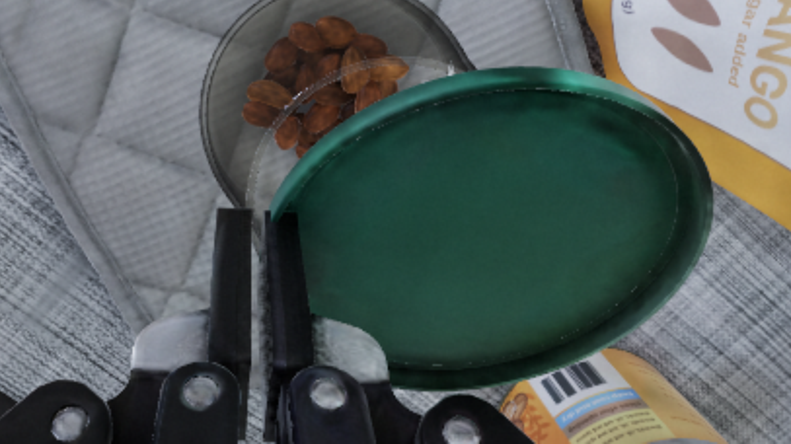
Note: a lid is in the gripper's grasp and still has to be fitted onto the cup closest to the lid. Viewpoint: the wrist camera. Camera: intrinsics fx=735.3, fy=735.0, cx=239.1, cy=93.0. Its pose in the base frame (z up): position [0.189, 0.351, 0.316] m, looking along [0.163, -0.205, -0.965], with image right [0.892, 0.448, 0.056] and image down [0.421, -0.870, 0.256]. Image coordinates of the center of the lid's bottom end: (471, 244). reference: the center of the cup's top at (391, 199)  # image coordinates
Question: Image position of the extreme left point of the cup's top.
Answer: (244, 202)

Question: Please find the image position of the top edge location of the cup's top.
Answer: (399, 54)

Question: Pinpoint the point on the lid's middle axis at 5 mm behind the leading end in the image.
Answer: (477, 262)

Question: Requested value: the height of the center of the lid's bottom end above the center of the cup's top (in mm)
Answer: 21.2 mm

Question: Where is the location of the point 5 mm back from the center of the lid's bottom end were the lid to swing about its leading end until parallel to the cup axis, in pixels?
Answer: (480, 255)

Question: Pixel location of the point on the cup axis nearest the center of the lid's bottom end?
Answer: (417, 239)

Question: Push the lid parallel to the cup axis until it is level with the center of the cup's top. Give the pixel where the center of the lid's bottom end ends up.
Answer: (439, 204)

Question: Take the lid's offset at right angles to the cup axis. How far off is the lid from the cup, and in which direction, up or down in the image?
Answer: 1.5 mm down

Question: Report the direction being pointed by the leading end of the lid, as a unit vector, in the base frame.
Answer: [-0.13, 0.35, -0.93]

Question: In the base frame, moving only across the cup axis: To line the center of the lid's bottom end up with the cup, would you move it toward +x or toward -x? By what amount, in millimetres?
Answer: -x, 11.0 mm

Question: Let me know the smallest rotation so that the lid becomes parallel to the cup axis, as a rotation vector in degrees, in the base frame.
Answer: [-21, -7, 0]

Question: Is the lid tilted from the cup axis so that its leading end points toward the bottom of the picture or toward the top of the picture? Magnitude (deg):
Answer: up, 22°

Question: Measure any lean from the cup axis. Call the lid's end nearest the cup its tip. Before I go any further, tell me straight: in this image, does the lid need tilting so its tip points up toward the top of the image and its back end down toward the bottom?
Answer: No

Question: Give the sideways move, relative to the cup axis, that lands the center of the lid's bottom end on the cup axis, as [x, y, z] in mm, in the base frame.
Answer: [-11.0, -3.9, 0.0]
